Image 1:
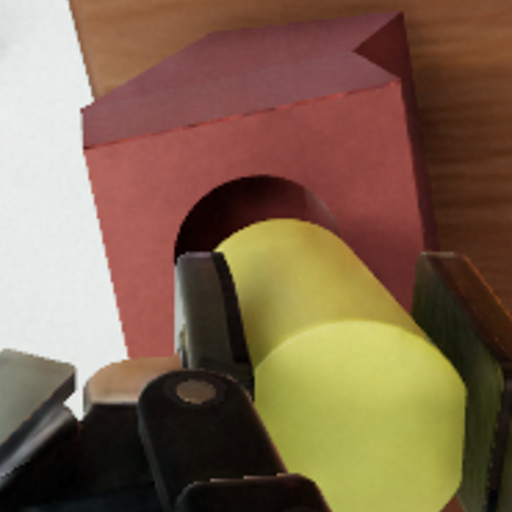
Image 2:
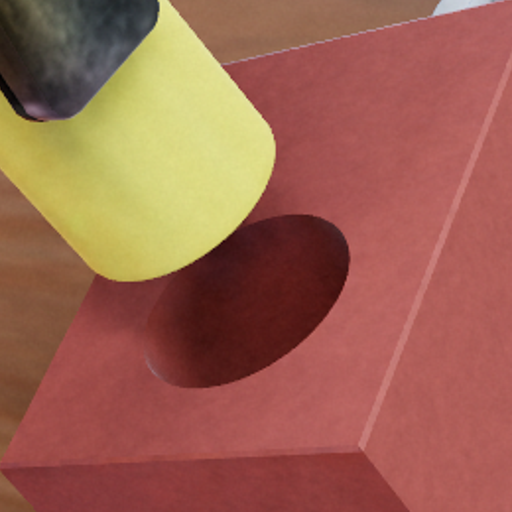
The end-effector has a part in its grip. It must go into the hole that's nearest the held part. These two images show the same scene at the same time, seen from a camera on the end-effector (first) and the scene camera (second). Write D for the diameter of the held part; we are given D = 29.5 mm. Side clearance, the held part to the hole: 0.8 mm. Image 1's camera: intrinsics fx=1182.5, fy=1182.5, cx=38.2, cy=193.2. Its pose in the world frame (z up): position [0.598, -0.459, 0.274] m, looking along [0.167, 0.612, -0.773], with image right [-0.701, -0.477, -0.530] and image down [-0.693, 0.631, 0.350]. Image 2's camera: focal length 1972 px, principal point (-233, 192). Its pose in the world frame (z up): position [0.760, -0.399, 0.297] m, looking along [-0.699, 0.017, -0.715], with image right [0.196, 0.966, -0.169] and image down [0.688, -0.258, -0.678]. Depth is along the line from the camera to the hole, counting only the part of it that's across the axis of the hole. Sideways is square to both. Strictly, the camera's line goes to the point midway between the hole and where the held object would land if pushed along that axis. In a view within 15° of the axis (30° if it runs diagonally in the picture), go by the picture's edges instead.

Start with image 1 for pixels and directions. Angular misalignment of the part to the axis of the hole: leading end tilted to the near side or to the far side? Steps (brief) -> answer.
If it were straight, the part would be seen about 22° from end-on
It's seen about 18° from end-on
Its back end leans 22 - 18 = 4° to the near side, so its leading end points to the far side
Final answer: far side

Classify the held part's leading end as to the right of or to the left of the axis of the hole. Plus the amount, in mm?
0.0 mm

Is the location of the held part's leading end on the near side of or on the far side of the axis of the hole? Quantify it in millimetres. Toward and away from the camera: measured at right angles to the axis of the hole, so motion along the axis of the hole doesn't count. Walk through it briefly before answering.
Image 1: leading end at (281, 303), hole at (257, 256)
Image 2: leading end at (176, 194), hole at (243, 299)
Let g be the gap along the axis, d the offset away from image 1's camera, and s the offset to the right in image 1
s ≈ 0.0 mm
In image 1 it looks 8.8 mm out along the axis: 0.34 g + 0.94 d = 8.8
In image 2 it looks 16.1 mm out along the axis: 0.83 g + 0.49 d + 0.28 s = 16.1
Solving: g = 17.6 mm, d = 3.0 mm
Final answer: far side, 3.0 mm
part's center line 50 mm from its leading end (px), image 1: (337, 408)
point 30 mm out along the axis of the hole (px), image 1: (286, 313)
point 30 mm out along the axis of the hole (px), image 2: (121, 143)
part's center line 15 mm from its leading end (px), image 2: (112, 120)
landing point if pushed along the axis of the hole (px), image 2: (245, 283)
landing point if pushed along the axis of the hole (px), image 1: (265, 270)

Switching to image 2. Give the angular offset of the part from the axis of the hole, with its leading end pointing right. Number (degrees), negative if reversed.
2

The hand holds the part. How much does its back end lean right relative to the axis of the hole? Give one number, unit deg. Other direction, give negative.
-2
